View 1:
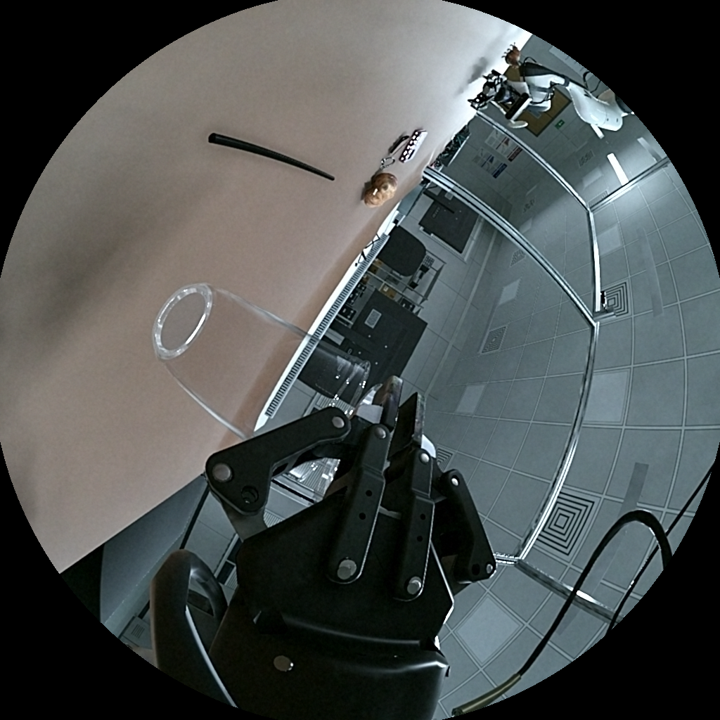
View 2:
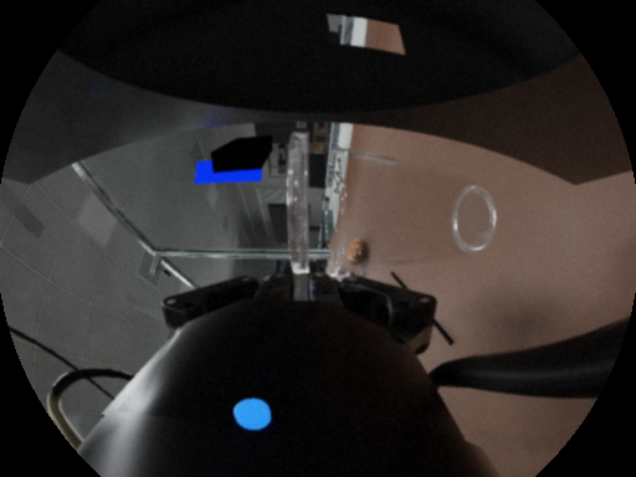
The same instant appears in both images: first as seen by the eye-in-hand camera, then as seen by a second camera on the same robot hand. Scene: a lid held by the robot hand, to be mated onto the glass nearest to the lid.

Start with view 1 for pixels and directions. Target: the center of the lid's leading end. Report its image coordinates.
[345, 444]

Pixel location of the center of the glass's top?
[332, 421]

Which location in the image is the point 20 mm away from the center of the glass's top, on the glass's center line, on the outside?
[357, 434]

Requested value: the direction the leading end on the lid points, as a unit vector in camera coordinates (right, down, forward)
[-0.86, -0.50, -0.09]

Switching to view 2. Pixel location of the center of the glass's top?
[330, 211]

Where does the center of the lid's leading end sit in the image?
[309, 202]

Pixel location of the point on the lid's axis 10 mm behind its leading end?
[295, 202]

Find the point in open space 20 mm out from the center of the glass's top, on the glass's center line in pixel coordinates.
[304, 211]

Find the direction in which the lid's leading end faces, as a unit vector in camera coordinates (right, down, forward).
[1.00, -0.02, 0.04]

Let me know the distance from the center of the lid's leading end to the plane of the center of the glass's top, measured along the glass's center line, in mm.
16.4 mm

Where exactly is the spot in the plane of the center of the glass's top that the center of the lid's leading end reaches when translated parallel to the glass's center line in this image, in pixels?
[332, 202]

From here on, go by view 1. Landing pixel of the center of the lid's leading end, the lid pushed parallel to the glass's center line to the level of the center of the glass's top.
[325, 433]

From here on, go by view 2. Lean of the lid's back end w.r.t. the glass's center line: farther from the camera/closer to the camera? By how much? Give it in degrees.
farther, 1°
